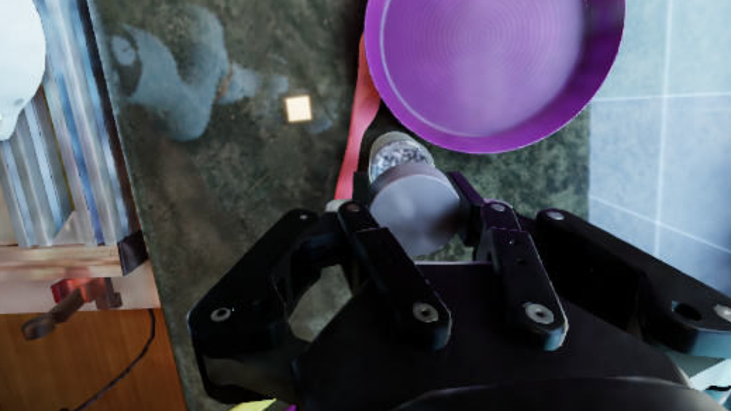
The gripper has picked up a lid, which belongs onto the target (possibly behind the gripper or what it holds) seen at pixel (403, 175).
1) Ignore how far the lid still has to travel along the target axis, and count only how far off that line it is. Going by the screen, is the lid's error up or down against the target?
The error is down on the screen.
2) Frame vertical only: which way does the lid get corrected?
Toward the top
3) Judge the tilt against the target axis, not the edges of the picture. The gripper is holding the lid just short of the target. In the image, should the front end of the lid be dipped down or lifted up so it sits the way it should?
down
